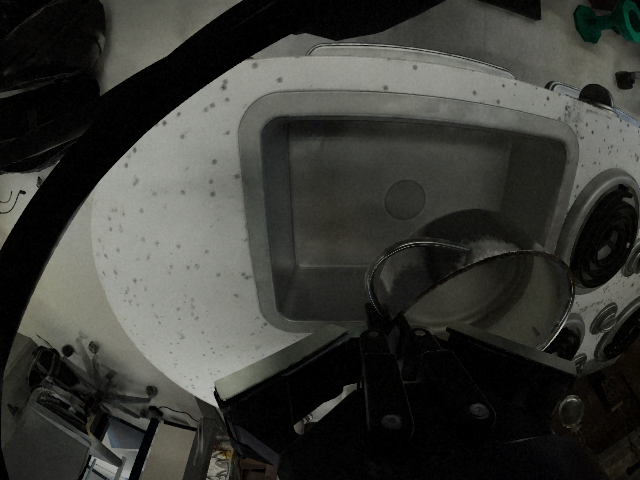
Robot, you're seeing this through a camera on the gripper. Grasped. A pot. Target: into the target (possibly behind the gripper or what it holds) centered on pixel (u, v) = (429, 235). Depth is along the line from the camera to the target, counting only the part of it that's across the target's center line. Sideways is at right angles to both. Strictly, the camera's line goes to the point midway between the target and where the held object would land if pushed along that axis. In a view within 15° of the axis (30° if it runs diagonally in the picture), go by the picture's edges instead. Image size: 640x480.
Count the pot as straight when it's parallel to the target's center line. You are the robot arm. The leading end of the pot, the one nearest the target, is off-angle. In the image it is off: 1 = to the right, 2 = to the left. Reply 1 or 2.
1
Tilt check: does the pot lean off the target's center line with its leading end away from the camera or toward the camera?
toward
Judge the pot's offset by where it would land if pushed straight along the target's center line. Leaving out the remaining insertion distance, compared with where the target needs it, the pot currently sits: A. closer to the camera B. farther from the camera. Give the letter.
B
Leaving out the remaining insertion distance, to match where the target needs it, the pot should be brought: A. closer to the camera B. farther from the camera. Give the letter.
A
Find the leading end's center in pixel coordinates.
[454, 275]
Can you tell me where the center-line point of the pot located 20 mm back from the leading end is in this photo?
[463, 294]
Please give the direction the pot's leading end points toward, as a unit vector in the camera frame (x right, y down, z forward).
[0.04, -0.54, 0.84]
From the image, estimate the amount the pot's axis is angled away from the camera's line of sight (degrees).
45°
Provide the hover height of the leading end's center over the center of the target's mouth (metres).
0.0129 m
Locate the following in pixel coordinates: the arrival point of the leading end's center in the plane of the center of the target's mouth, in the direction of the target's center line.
[448, 266]
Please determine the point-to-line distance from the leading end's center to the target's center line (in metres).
0.0334 m
